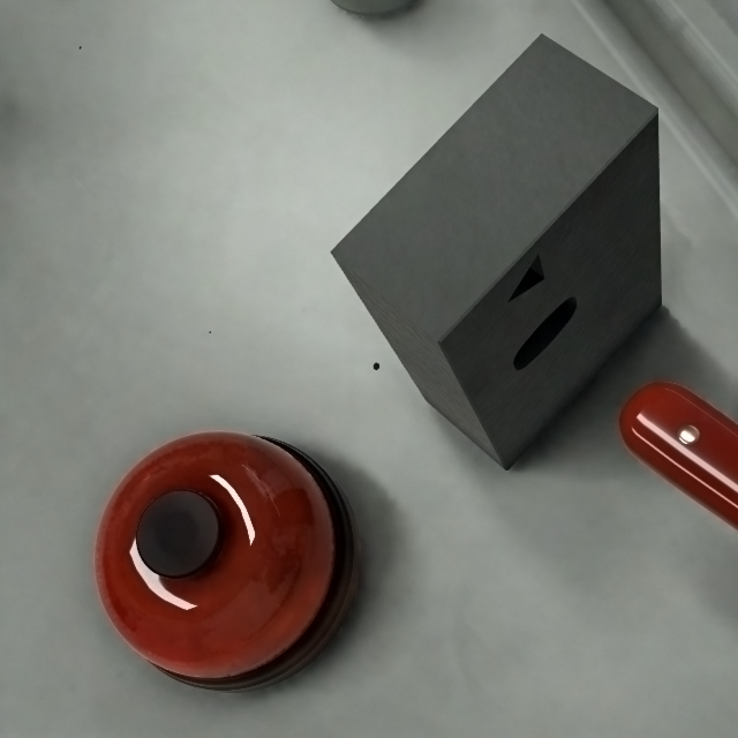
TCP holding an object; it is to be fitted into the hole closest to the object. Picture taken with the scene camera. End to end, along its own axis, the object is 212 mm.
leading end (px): [630, 400]
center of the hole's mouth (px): [545, 334]
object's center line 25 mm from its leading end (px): [721, 466]
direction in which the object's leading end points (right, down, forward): [-0.63, -0.54, 0.56]
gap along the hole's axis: 25.1 mm
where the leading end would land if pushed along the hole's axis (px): [545, 334]
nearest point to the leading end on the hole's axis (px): [630, 400]

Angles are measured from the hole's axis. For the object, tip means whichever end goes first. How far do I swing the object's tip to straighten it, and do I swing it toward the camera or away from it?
9.2°, toward the camera

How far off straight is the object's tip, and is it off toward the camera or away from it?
9.2°, away from the camera

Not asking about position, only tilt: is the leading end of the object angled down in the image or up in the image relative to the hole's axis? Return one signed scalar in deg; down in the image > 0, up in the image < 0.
2.3
